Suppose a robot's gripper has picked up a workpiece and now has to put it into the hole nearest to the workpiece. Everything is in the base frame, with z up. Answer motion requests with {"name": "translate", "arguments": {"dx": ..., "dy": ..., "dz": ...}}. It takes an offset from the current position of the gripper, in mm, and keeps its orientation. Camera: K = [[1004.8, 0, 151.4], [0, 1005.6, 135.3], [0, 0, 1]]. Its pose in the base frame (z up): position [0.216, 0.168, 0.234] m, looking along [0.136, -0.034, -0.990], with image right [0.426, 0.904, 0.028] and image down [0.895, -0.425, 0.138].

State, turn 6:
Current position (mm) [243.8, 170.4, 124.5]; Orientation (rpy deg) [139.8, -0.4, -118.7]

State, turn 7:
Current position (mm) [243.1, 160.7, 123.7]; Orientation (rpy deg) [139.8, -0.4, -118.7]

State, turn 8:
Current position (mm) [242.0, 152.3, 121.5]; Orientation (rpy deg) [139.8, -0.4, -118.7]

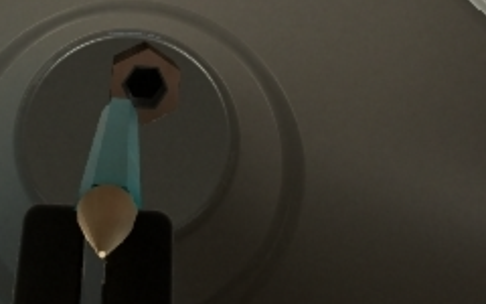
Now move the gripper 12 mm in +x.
{"name": "translate", "arguments": {"dx": 12.0, "dy": 0.0, "dz": 0.0}}

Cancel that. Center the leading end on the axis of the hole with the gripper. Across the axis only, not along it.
{"name": "translate", "arguments": {"dx": -0.3, "dy": 6.4, "dz": 0.0}}

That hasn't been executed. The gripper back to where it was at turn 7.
{"name": "translate", "arguments": {"dx": 1.1, "dy": 8.4, "dz": 2.2}}
